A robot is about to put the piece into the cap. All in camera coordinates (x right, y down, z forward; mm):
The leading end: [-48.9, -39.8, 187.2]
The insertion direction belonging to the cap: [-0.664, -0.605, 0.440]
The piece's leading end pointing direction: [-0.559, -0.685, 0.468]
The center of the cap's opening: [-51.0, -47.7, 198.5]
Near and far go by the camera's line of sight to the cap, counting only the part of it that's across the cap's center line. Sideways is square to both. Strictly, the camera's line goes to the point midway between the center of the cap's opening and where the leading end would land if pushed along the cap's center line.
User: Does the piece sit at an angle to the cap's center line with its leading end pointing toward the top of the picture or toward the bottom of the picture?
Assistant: up
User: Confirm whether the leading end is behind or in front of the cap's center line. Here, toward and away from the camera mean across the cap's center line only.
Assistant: in front
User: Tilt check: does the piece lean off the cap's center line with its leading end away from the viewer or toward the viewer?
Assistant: away
